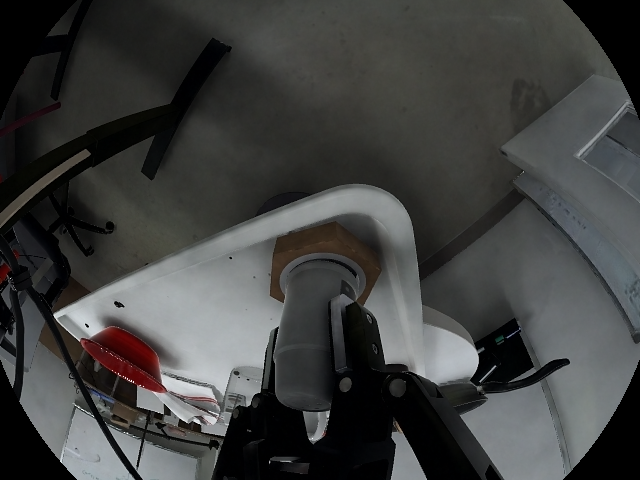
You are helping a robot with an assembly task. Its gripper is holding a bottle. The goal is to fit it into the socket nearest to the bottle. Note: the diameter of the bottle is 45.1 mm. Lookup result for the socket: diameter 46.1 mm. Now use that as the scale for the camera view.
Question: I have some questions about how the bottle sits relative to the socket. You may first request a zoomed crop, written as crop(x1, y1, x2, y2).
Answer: crop(200, 220, 450, 470)
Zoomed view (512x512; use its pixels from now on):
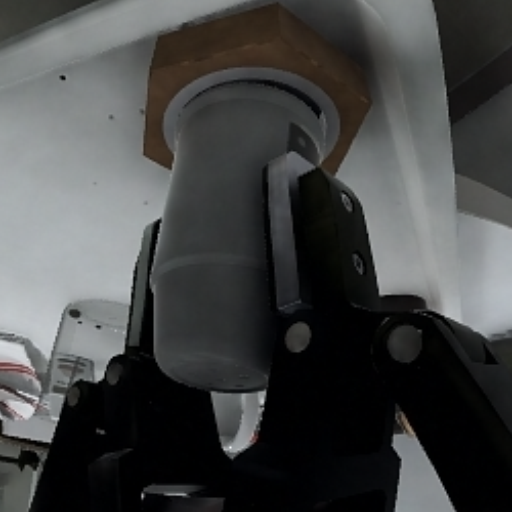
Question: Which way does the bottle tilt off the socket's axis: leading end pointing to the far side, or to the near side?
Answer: Far side
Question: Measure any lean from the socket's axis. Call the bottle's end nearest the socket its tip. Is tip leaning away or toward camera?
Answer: away
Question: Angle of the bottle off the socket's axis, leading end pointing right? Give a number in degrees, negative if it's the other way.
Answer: 5
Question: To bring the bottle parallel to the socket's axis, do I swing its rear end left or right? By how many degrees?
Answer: Right, 5 degrees
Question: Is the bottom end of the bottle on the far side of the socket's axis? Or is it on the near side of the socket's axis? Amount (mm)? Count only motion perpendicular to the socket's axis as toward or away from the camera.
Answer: Near side, 0.9 mm
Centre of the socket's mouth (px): (251, 134)
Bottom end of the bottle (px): (249, 141)
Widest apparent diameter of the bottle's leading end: 150 px
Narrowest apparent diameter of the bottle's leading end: 108 px
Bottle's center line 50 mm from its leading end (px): (231, 288)
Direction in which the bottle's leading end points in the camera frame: [0.09, -0.52, 0.85]
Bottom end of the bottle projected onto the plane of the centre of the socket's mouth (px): (249, 132)
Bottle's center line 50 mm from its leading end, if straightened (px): (249, 297)
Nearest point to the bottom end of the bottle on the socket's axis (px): (251, 143)
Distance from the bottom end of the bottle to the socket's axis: 1.1 mm
